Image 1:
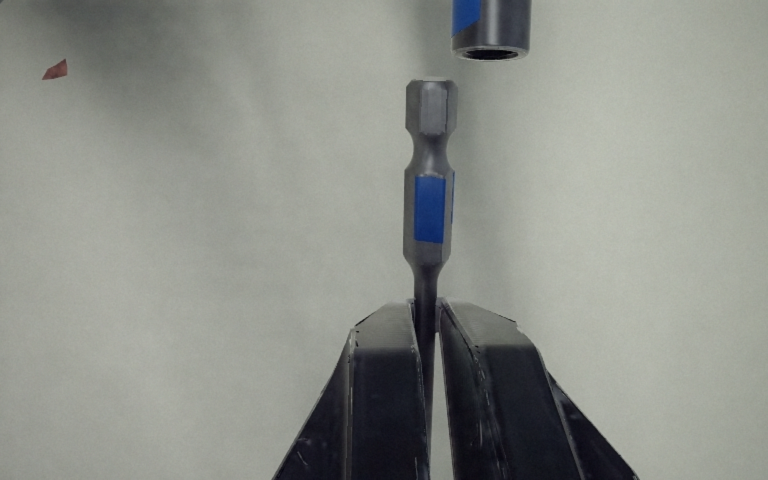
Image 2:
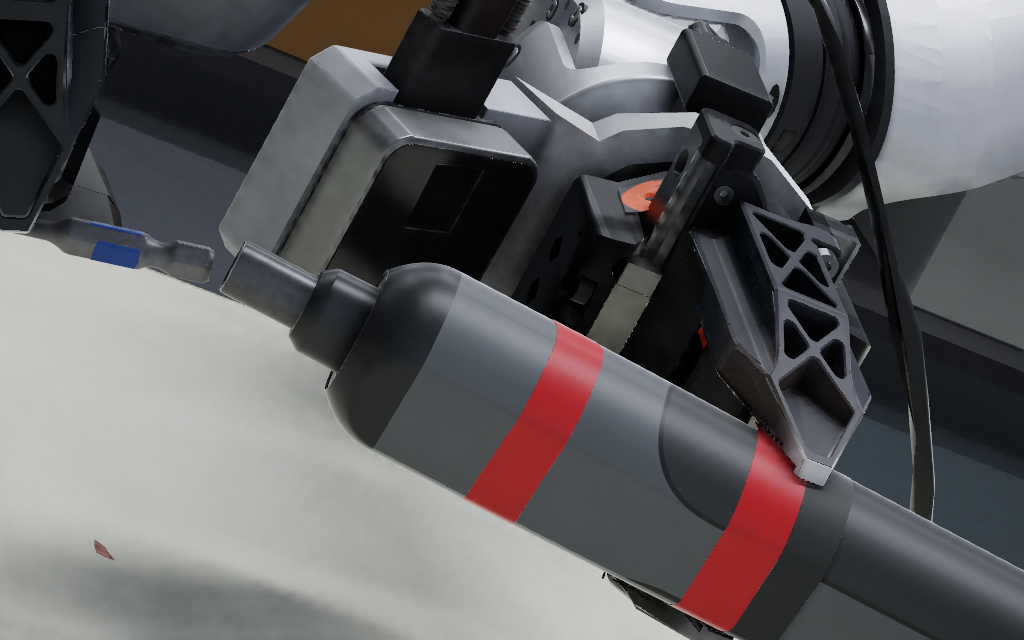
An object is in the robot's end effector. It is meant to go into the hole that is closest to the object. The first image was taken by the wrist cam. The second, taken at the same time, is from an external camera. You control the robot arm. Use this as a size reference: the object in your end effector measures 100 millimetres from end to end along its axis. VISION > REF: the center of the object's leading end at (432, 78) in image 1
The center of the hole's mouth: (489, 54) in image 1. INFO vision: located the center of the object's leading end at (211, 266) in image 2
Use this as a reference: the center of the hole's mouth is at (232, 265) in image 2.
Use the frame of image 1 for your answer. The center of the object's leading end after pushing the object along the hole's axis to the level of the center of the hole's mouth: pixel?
(433, 56)
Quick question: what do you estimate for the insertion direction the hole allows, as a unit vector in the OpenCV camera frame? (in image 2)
[0.88, 0.46, 0.10]
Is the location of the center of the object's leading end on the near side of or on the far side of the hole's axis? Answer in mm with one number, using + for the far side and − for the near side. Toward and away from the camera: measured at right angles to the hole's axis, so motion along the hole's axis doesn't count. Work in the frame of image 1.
+1.6
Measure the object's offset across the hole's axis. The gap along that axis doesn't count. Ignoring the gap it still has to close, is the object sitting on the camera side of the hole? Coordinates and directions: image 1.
No
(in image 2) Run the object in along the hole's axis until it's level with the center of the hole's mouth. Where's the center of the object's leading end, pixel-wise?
(226, 274)
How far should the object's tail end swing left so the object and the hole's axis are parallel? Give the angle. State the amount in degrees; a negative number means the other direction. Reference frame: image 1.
-1
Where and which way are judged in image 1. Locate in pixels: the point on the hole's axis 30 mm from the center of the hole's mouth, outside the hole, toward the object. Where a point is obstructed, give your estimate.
(481, 281)
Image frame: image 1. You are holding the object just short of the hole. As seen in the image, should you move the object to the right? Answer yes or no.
Yes
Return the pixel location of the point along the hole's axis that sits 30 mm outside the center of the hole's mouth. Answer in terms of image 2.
(79, 186)
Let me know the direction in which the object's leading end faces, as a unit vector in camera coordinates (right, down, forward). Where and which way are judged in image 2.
[0.97, 0.21, 0.10]
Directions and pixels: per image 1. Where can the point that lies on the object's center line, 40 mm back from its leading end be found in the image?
(423, 342)
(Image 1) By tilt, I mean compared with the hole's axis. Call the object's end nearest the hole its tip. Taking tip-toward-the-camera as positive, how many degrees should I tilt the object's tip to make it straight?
-15 degrees
